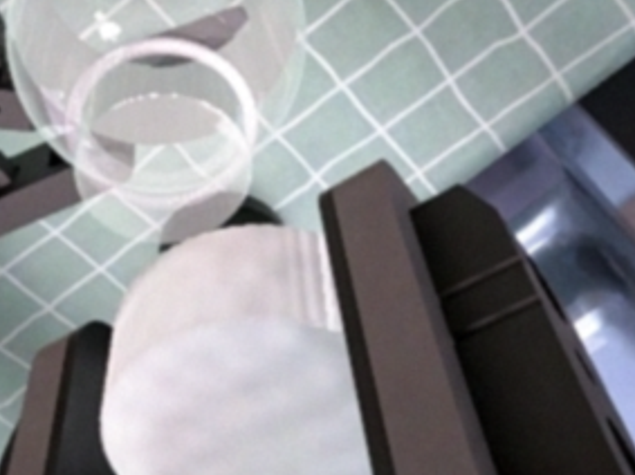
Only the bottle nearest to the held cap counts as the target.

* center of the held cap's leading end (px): (260, 337)
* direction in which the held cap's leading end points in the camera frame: [0.02, -0.55, 0.84]
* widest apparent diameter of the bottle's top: 178 px
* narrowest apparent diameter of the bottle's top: 150 px
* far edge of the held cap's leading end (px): (265, 432)
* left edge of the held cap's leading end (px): (116, 342)
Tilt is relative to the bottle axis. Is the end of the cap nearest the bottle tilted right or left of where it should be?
right
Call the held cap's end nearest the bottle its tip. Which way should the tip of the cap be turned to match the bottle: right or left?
Left
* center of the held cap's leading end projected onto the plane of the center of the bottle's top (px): (229, 151)
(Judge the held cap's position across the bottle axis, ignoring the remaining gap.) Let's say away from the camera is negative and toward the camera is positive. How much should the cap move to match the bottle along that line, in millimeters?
-3 mm
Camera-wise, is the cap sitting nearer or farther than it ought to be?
nearer
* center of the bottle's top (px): (164, 173)
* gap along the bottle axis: 38 mm
